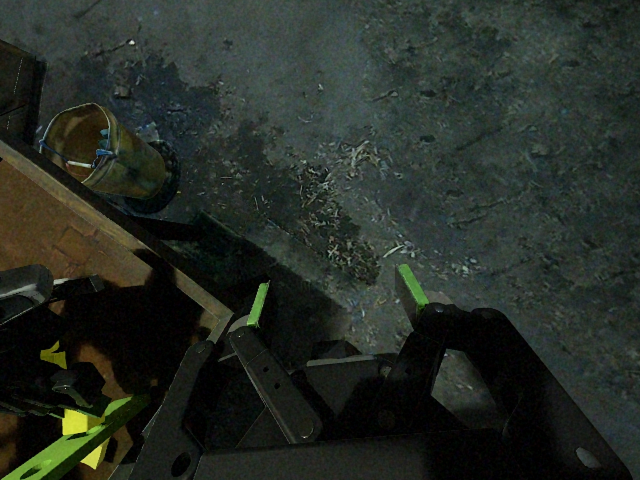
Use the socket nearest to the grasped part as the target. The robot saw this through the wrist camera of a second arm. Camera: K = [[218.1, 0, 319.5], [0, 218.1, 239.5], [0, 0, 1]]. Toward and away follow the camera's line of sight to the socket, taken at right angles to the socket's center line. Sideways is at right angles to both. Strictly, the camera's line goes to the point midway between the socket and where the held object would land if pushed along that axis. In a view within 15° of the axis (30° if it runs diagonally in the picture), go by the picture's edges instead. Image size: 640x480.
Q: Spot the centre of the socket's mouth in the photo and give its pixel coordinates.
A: x=87, y=431
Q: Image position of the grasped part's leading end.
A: x=85, y=428
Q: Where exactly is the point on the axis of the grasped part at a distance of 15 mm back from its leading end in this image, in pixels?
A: x=84, y=416
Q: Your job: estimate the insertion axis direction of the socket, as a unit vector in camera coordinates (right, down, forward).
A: [0.24, 0.97, -0.04]
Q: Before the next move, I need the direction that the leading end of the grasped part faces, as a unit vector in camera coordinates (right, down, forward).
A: [0.19, 0.97, -0.12]
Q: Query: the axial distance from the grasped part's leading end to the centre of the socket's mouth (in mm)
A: 8.5 mm
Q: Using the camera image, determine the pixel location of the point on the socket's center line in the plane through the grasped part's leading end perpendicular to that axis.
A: x=86, y=425
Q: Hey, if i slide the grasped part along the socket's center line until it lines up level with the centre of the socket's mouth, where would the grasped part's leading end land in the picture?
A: x=86, y=434
